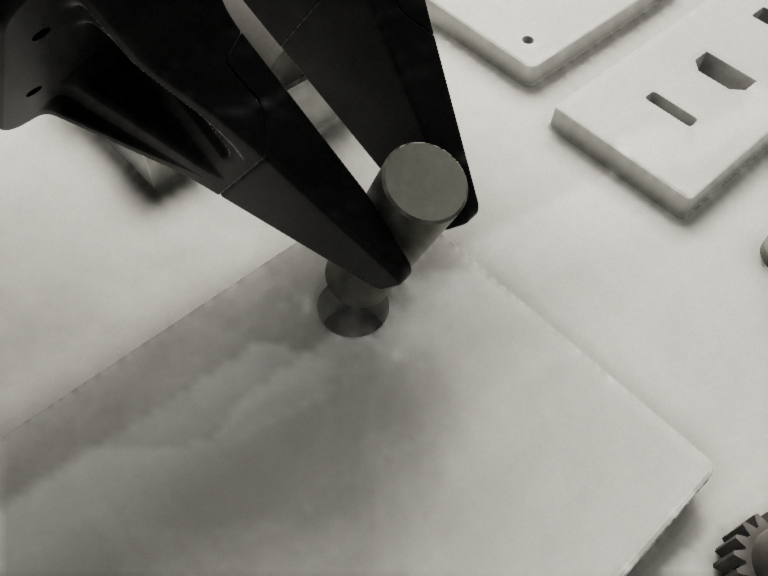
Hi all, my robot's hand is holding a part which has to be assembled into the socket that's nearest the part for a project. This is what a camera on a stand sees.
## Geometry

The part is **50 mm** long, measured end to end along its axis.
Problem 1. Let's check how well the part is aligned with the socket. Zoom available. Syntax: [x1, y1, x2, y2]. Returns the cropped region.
[180, 20, 590, 430]
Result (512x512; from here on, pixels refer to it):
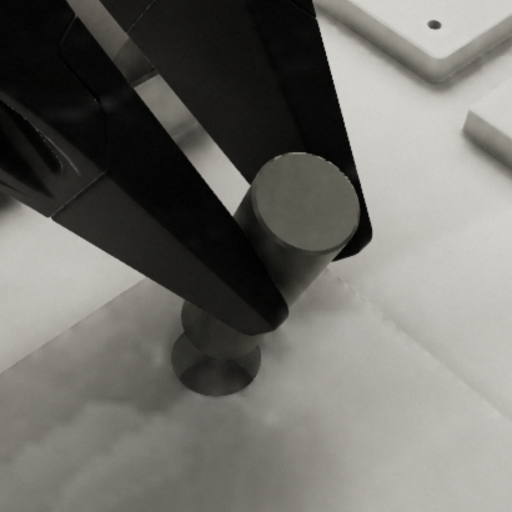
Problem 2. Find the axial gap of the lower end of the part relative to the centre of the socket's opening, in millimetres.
4.3
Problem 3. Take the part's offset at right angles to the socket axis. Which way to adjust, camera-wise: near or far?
Near.
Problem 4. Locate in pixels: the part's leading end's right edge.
[263, 323]
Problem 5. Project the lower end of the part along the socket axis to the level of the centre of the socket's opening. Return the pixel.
[222, 332]
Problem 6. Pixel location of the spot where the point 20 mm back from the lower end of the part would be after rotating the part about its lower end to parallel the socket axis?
[223, 252]
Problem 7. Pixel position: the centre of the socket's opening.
[216, 357]
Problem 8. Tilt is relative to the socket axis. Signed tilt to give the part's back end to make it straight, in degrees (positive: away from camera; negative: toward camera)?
+14.8°
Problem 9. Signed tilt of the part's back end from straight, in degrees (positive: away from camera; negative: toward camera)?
-14.8°
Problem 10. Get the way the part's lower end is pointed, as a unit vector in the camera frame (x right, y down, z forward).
[-0.27, 0.32, 0.91]
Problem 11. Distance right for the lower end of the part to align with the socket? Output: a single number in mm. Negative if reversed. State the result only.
-1.1
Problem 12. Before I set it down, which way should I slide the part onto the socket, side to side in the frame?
Left
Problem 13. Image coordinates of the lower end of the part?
[222, 319]
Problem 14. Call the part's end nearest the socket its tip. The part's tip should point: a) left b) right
b
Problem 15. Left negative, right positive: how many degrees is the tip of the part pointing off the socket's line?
-13.6°
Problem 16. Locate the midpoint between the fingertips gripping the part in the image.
[313, 285]
